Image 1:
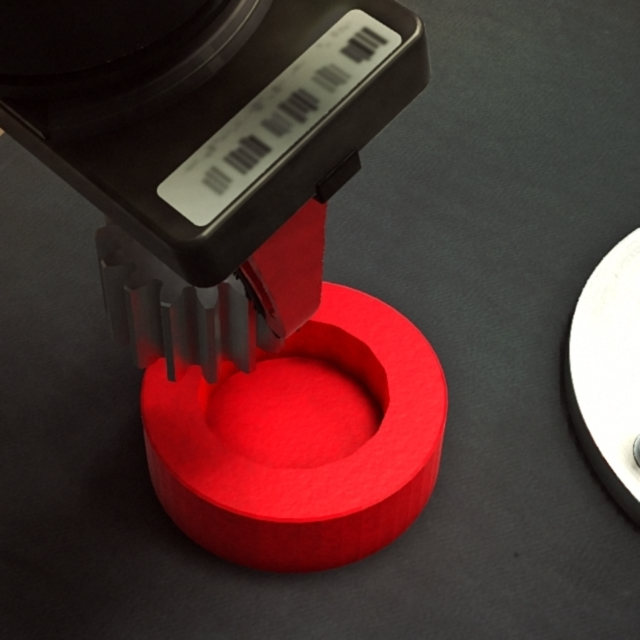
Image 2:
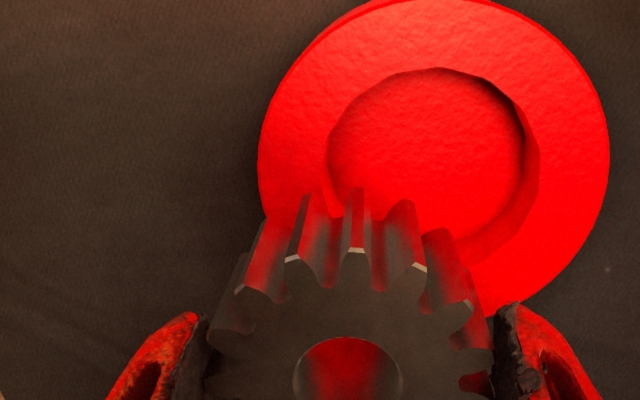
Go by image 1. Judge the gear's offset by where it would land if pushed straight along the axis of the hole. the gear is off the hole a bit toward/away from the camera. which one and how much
away, 3 mm
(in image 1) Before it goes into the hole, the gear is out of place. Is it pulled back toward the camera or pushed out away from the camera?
Pushed out
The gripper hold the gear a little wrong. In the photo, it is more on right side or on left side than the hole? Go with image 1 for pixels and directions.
Left side
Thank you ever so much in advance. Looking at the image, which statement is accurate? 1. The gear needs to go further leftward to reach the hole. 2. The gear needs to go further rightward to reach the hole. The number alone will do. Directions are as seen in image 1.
2
